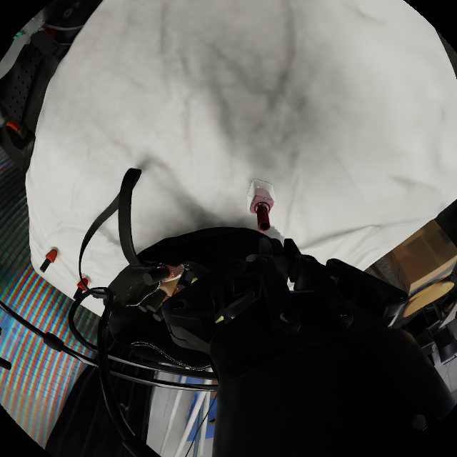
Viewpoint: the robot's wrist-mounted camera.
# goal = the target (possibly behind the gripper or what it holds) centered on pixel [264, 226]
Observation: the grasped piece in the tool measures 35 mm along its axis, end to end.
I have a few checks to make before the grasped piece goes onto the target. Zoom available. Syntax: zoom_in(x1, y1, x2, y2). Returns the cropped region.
zoom_in(210, 190, 320, 300)
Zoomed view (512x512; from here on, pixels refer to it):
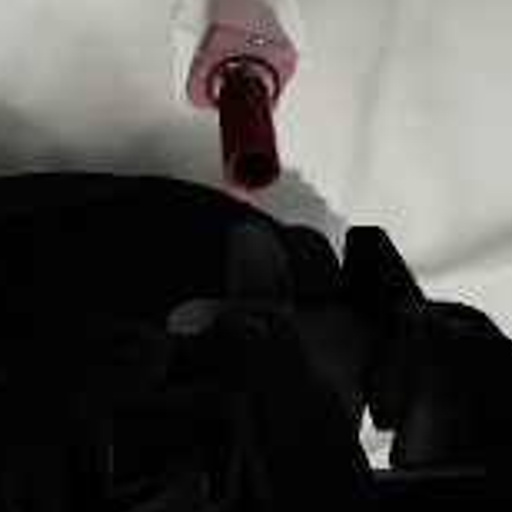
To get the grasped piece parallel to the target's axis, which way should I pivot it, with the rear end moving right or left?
left
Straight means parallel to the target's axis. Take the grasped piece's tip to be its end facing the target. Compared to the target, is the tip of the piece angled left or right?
Left.
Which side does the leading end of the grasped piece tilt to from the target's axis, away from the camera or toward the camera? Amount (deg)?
away, 20°
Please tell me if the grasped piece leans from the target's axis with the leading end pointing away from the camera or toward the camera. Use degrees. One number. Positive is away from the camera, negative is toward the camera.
20
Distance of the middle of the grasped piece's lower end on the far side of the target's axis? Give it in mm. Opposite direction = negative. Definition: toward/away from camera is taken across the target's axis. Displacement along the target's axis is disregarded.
4.2
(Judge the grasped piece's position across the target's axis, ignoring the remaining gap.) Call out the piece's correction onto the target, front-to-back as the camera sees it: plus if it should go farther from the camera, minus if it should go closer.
-4.2 mm
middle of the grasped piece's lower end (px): [293, 262]
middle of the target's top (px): [252, 170]
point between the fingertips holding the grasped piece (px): [302, 273]
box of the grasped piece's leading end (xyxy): [251, 223, 334, 300]
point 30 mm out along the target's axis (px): [262, 269]
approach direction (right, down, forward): [0.07, -0.65, 0.76]
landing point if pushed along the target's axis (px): [282, 181]
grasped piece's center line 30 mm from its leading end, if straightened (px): [308, 383]
